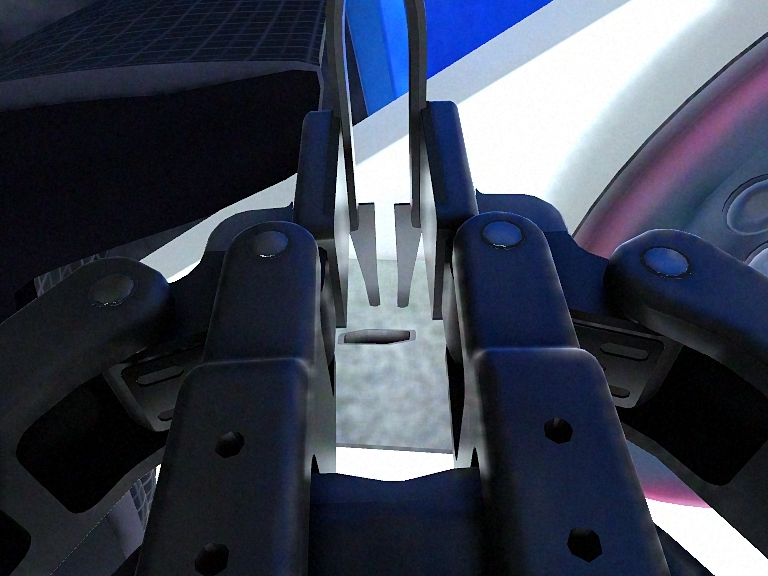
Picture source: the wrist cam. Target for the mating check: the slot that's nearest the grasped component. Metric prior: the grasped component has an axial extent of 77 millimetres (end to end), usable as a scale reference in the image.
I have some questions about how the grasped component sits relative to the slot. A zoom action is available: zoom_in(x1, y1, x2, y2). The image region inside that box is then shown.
zoom_in(240, 80, 590, 430)
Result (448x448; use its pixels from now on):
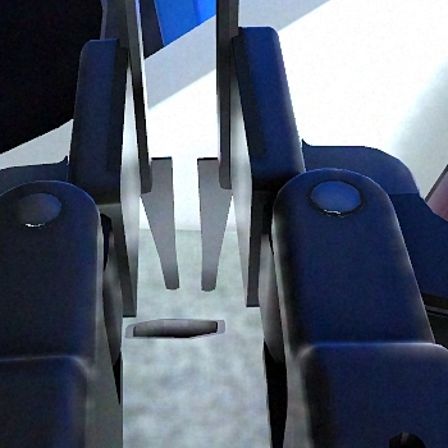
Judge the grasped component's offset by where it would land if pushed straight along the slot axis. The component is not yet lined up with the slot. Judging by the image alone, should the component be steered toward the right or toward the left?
Toward the left
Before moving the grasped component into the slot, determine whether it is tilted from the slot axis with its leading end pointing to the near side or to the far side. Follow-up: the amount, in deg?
1 degree to the near side
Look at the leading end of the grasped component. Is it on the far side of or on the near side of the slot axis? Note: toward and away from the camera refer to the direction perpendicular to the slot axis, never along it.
near side
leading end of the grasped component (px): (190, 289)
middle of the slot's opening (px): (175, 328)
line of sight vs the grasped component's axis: 50 degrees
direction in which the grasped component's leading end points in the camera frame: [0.04, 0.78, 0.62]
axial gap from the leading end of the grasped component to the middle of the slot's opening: 14 mm
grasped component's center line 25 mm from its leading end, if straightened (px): (186, 174)
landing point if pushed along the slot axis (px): (192, 341)
